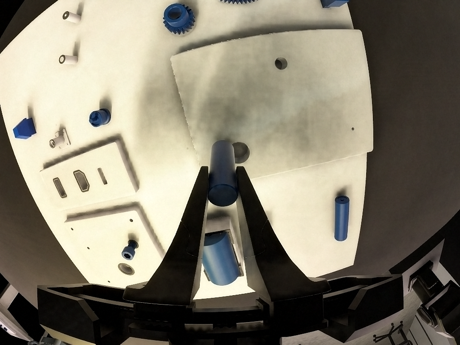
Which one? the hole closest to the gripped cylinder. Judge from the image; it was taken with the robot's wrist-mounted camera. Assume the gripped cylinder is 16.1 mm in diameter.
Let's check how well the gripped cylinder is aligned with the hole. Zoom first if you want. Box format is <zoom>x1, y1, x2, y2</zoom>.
<zoom>180, 110, 290, 220</zoom>
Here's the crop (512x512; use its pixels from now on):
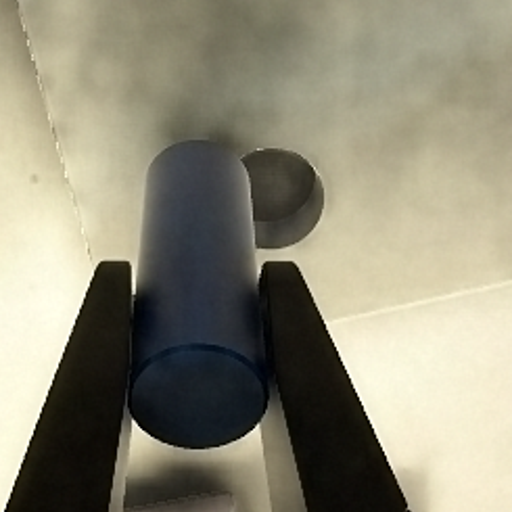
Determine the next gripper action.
Swing the gripped cylinder's tail end 13 degrees towards the camera, pivoting on its leading end. Move the gripped cylinder 11 mm right and 5 mm away from the camera. Then push it straight in.
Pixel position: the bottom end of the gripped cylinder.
(196, 185)
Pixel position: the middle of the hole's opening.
(271, 199)
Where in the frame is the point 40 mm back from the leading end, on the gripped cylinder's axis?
(197, 350)
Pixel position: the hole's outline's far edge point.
(274, 249)
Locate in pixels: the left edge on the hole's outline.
(218, 203)
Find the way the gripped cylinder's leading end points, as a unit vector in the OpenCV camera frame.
[-0.03, -0.58, 0.81]
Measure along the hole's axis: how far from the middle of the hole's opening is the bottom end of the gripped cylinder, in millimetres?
5 mm
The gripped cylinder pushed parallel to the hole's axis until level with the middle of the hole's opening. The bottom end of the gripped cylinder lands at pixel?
(197, 175)
